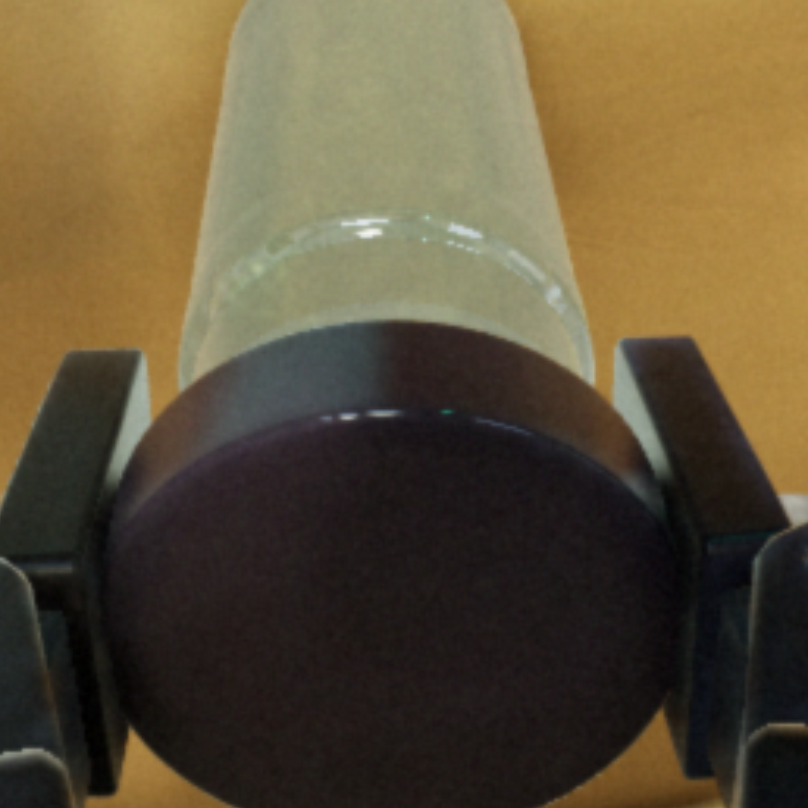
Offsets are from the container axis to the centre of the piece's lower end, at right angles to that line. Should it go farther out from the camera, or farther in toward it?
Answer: Farther out from the camera, 8.0 mm.
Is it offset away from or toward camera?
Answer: Toward
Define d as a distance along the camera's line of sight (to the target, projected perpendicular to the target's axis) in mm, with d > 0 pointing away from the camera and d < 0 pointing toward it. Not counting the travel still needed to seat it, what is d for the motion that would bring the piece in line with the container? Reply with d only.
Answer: 8.0
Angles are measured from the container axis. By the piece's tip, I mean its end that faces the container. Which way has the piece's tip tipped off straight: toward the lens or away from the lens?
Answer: Away from the lens, by 5.3°.
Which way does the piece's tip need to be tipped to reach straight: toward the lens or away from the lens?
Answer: Toward the lens, by 5.3°.
